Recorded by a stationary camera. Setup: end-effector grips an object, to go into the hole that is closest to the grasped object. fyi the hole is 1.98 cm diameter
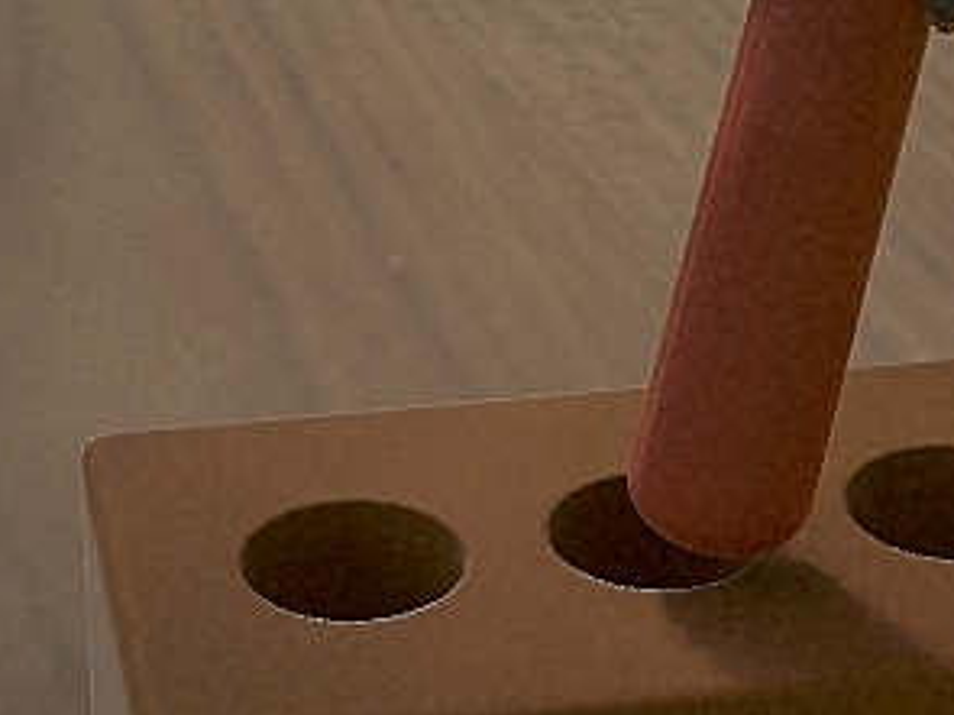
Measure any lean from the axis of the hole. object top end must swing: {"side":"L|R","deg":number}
{"side":"L","deg":10}

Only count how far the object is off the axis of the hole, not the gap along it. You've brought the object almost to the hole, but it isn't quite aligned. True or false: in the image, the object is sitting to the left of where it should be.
False

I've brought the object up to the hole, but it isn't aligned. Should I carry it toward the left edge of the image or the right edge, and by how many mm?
The left edge, 4 mm

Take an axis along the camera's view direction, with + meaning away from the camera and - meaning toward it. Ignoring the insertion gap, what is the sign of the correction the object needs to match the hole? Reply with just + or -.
+

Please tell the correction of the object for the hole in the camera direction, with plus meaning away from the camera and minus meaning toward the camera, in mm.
+6 mm

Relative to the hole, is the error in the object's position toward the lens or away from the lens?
Toward the lens
